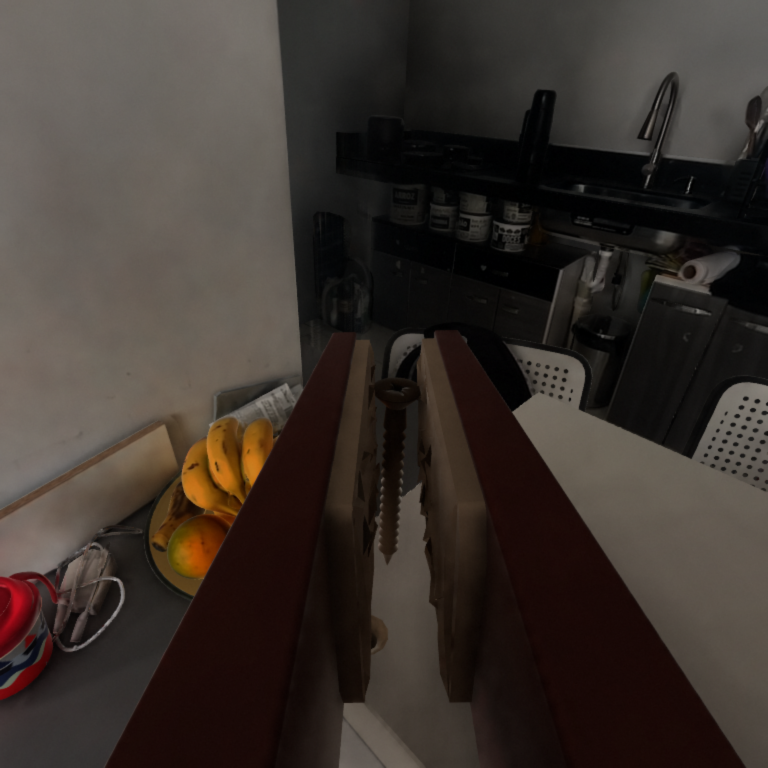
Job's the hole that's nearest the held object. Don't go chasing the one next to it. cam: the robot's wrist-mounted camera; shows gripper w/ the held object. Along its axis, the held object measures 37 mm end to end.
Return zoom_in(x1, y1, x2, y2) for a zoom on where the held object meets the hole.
zoom_in(190, 350, 540, 700)
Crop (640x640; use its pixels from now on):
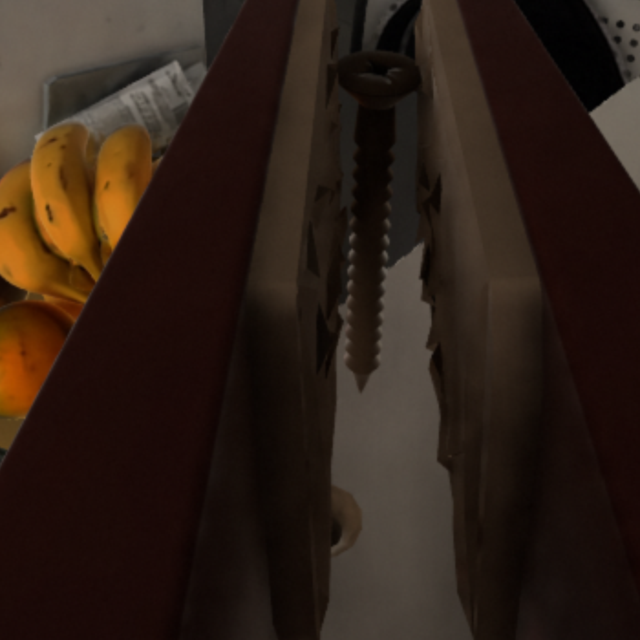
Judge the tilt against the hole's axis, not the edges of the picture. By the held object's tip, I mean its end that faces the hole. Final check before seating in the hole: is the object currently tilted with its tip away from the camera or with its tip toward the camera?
It is tilted with its tip 5° toward the camera.
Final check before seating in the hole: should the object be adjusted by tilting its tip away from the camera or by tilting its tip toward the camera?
It should be adjusted by tilting its tip 5° away from the camera.
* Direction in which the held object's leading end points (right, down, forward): [-0.04, 0.89, 0.46]
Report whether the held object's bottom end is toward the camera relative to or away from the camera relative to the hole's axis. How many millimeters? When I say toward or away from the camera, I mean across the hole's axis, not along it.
4.3 mm away
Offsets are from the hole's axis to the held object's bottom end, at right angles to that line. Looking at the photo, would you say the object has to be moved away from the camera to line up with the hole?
No
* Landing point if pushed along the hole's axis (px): [354, 482]
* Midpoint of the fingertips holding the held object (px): [377, 99]
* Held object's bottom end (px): [360, 394]
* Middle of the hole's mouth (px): [325, 519]
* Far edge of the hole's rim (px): [327, 489]
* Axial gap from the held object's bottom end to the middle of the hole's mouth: 14.9 mm
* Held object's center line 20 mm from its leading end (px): [369, 234]
